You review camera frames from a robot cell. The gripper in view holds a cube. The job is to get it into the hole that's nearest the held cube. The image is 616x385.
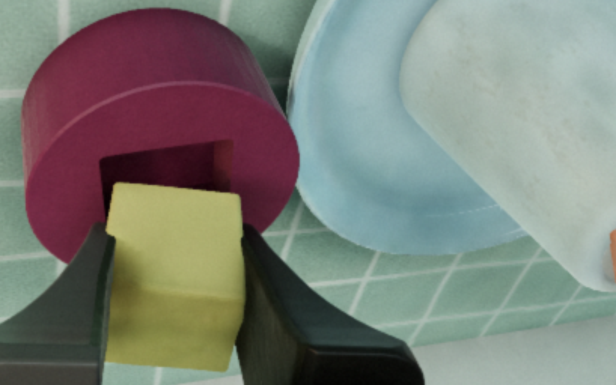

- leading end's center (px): (172, 230)
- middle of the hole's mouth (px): (168, 194)
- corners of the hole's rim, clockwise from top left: (98, 157), (233, 137), (227, 225), (108, 246)
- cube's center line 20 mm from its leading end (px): (168, 287)
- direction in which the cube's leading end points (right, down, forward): [0.02, -0.65, 0.76]

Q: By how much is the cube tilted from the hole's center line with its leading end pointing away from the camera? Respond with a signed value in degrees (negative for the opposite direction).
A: 4

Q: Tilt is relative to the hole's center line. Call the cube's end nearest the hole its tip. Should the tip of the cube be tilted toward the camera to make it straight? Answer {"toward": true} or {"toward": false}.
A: {"toward": true}

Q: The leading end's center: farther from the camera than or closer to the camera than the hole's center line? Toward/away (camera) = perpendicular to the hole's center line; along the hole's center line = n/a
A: farther

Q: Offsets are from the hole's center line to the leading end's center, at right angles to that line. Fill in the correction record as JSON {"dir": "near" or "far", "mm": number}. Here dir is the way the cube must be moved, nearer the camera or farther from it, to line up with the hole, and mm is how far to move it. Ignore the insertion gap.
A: {"dir": "near", "mm": 7}

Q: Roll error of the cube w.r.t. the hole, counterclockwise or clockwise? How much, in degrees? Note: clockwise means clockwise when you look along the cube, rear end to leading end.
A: 5° clockwise

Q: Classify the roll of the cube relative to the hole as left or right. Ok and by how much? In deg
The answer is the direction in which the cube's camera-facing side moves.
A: 5° right
